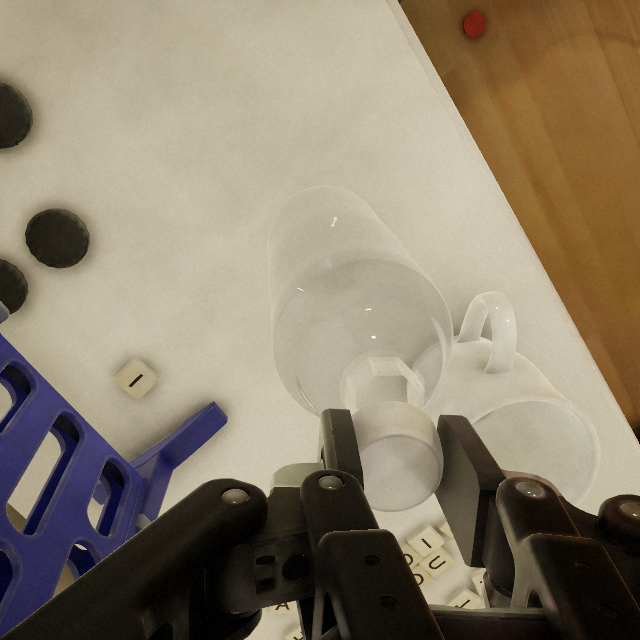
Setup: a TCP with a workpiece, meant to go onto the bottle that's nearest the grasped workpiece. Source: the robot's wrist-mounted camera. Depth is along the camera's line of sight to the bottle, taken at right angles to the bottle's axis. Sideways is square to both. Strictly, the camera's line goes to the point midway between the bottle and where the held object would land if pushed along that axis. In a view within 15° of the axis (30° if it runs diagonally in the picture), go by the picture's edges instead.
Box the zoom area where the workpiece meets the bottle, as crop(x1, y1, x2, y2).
crop(250, 340, 460, 550)
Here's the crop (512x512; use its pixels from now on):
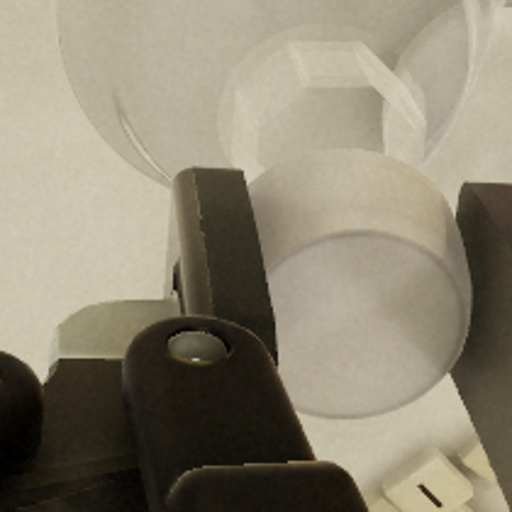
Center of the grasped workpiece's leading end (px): (335, 256)
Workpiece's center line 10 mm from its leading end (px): (348, 310)
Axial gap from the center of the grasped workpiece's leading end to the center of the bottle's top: 0.9 cm
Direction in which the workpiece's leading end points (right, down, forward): [-0.04, -0.39, 0.92]

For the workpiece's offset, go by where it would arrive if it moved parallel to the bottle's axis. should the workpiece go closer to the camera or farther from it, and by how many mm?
closer to the camera, 6 mm
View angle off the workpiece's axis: 35°
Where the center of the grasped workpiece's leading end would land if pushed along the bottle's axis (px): (319, 213)
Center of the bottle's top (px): (335, 157)
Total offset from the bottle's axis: 0.8 cm
